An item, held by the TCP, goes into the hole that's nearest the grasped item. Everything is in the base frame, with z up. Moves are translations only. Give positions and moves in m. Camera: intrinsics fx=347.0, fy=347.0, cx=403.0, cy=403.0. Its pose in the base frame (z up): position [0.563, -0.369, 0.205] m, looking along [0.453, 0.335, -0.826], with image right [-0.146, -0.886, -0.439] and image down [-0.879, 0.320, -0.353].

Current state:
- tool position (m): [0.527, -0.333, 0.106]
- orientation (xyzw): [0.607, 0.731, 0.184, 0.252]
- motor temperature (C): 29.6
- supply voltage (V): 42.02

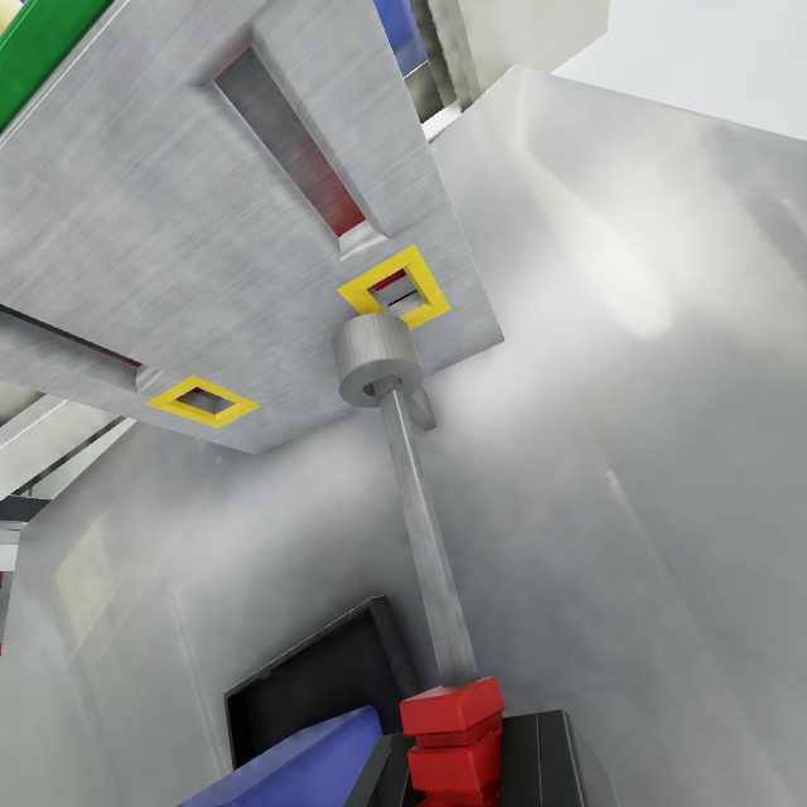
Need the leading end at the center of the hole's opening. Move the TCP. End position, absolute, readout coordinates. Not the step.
[0.532, -0.331, 0.107]

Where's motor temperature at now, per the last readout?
29.6 C
